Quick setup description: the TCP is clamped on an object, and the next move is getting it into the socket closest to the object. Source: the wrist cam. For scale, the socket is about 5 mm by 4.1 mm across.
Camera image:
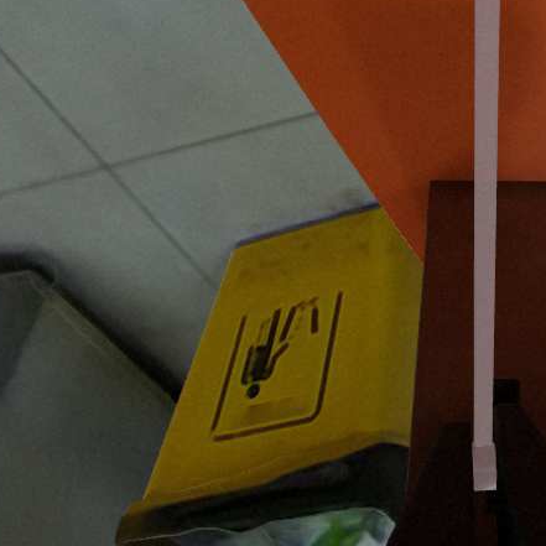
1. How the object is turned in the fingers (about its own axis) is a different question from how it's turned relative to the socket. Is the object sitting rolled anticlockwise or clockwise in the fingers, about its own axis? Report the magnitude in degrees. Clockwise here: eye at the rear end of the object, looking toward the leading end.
2° anticlockwise
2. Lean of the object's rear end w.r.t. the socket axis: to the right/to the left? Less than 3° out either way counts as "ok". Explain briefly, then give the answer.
Leading end at (483, 481)
50 mm back along its center line: (487, 123)
If it were straight, that would be at (476, 202)
The difference has a component of 10.6 px to the right
At about 11.66 px/mm, that's 10.6 / 11.66 = 0.9 mm
Its rear end leans asin(0.9 / 50) = 1° that way, so its leading end points to the left
So: ok
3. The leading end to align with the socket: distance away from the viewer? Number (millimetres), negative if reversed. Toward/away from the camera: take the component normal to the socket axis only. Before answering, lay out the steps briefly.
Leading end at (483, 481), socket at (501, 498)
Gap along the axis ≈ 11.3 mm
Pushed straight in, it lands at (484, 522)
Its miss has a component of 24.5 px toward the viewer
Scale that way ≈ 8.07 px/mm
Offset = 24.5 / 8.07 = 3.0 mm
So: 3.0
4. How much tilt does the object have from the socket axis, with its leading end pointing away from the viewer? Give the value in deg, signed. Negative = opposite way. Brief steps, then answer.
Leading end at (483, 481)
50 mm back along its center line: (487, 123)
If it were straight, that would be at (476, 202)
The difference has a component of 88.0 px away from the viewer
At about 8.56 px/mm, that's 88.0 / 8.56 = 10.3 mm
Its rear end leans asin(10.3 / 50) = 12° that way, so its leading end points toward the viewer
So: -12
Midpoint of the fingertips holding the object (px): (482, 457)
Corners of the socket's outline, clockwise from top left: (482, 481), (521, 483), (522, 515), (481, 514)
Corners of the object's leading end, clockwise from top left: (464, 470), (499, 469), (501, 493), (466, 494)
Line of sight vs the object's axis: 36°
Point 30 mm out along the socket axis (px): (502, 373)
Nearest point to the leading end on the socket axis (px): (502, 456)
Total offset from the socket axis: 3.8 mm
